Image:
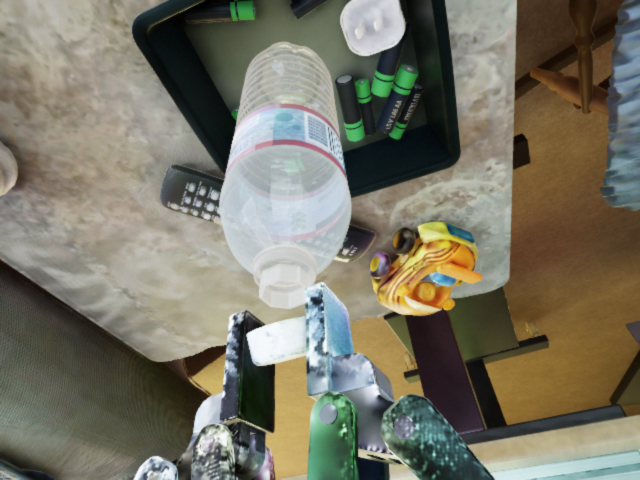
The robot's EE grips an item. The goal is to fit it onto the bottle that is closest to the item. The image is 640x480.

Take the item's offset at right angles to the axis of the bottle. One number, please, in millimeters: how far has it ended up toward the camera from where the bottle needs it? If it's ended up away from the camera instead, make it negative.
+13.4 mm

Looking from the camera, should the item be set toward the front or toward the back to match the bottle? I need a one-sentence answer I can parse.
It should be set toward the back.

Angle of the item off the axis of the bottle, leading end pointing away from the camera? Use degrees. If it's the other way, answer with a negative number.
-24

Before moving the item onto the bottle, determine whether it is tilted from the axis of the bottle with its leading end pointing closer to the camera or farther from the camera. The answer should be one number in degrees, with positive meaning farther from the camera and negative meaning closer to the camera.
-24

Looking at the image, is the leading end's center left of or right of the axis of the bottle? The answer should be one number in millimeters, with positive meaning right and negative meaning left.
0.3

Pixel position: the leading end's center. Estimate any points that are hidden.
[285, 325]

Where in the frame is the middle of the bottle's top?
[284, 294]

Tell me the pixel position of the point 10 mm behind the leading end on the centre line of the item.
[291, 354]

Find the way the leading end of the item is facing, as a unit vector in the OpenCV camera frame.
[-0.25, -0.92, 0.31]

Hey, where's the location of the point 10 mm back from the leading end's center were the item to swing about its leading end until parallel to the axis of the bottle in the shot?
[284, 352]

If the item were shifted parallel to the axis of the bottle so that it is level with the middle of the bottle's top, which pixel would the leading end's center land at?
[285, 274]

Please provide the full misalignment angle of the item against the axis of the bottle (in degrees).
27
